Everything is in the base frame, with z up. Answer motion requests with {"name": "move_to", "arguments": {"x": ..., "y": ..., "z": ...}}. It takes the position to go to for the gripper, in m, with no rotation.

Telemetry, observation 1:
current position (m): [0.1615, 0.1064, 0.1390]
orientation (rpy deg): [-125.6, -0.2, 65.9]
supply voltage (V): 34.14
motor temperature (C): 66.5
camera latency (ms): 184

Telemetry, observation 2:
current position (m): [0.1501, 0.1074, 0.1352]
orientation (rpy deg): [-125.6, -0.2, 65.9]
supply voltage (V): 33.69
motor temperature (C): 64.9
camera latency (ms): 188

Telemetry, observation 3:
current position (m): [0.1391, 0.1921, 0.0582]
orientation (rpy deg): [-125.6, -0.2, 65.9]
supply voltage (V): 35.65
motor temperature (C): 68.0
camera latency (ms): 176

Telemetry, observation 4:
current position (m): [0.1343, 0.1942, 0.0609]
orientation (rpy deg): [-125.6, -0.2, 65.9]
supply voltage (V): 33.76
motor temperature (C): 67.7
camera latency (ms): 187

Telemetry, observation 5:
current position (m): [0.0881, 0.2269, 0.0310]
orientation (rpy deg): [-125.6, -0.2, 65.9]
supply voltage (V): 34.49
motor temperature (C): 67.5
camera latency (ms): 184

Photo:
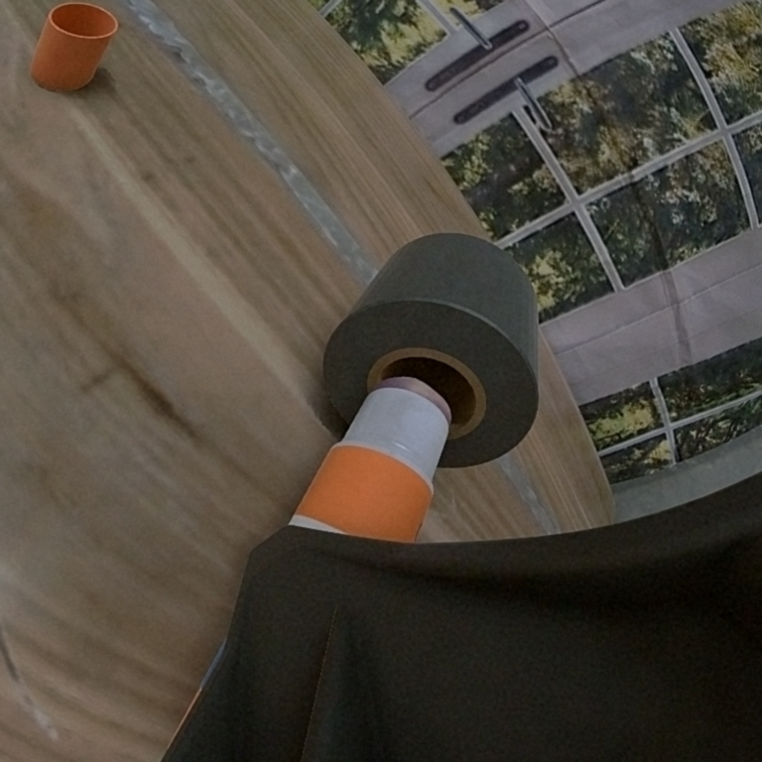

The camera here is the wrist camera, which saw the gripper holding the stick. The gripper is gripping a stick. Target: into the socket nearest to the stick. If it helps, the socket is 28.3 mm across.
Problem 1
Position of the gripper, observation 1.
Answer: [0.1615, 0.1064, 0.1390]
